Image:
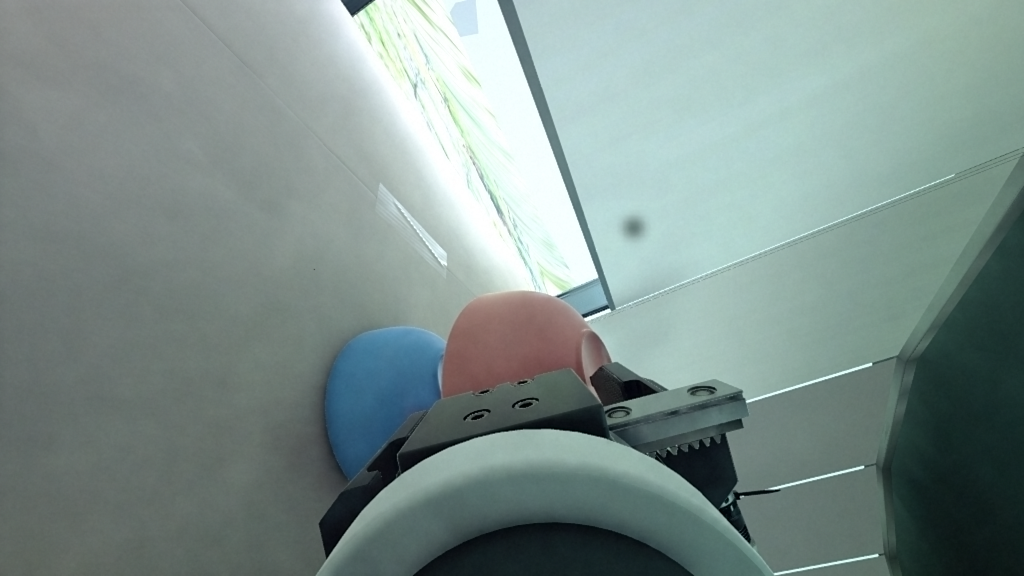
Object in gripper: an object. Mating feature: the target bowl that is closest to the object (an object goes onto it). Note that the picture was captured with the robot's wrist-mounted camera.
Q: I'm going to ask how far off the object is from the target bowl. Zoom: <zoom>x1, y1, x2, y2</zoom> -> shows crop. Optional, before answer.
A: <zoom>320, 196, 700, 576</zoom>
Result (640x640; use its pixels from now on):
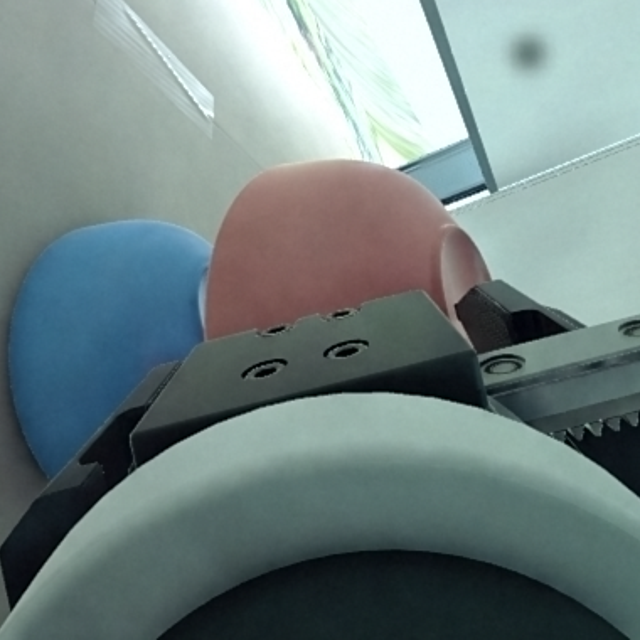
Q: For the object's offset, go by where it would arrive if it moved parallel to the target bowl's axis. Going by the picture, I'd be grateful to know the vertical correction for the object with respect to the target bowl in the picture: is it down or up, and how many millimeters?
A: Up, 18.6 mm
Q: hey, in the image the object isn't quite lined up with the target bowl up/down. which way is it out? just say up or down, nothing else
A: down
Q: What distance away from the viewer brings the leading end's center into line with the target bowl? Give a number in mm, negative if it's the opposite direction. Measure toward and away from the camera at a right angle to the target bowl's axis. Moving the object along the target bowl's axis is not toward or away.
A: 25.1
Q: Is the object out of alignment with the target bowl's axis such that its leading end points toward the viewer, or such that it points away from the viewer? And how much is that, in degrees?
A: 16.2° away
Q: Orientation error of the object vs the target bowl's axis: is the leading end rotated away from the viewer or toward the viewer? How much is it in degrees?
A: 16.2° away
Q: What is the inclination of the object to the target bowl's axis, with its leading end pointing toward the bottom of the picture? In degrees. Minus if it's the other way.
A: -6.7
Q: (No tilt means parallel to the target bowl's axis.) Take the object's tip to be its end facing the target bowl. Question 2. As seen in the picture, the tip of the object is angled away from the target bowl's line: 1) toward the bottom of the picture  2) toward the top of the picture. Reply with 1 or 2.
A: 2
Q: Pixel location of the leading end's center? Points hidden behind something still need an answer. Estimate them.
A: (332, 328)
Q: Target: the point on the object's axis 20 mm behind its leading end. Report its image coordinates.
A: (376, 320)
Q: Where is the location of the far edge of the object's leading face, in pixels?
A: (403, 301)
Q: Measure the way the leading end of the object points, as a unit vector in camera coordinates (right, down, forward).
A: [-0.81, 0.31, 0.50]
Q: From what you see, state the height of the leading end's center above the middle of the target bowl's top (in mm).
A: 53.2
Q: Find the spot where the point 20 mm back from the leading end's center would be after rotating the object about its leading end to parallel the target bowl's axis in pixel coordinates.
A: (379, 311)
